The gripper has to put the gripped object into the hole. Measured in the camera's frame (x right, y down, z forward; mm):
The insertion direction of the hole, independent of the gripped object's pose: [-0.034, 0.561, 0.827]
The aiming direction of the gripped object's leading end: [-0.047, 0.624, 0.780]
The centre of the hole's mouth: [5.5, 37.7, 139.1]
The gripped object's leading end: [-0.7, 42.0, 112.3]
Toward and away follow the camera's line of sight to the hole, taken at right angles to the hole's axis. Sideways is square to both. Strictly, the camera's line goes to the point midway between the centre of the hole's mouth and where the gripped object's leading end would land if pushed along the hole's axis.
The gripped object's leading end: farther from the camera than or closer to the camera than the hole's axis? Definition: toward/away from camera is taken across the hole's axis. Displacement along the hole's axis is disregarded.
closer
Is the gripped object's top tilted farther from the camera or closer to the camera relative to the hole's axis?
farther
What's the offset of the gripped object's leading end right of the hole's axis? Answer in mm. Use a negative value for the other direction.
-3.5
